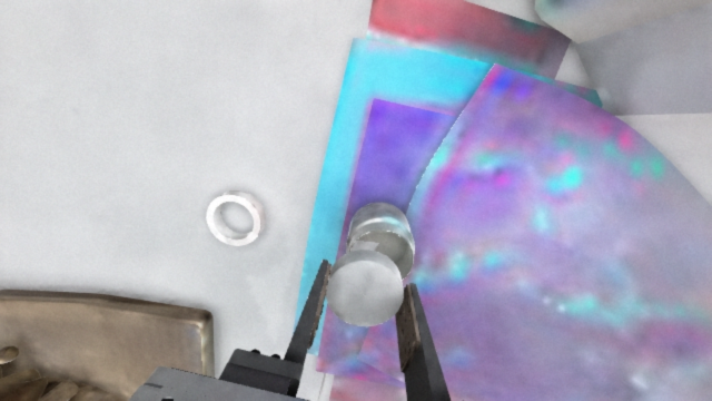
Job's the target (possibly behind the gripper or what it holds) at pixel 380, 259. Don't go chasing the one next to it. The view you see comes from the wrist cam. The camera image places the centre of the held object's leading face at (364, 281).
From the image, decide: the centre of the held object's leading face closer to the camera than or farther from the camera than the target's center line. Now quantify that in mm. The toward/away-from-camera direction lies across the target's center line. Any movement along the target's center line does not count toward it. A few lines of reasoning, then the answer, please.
Leading end at (364, 281), target at (380, 259)
Gap along the axis ≈ 6.1 mm
Pushed straight on, it lands at (364, 276)
Its miss has a component of 17.1 px farther from the camera
Scale that way ≈ 1.27 px/mm
Offset = 17.1 / 1.27 = 13.5 mm
So: 13.5 mm farther
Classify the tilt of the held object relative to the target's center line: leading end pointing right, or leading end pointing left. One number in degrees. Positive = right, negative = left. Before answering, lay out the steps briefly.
Leading end at (364, 281)
10 mm back along its center line: (364, 290)
If it were straight, that would be at (364, 290)
The difference has a component of 0.3 px right
At about 1.54 px/mm, that's 0.3 / 1.54 = 0.2 mm
Its rear end leans asin(0.2 / 10) = 1° that way, so its leading end points left
So: -1
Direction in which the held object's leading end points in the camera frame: [0.03, -0.32, 0.95]
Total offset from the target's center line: 17.4 mm
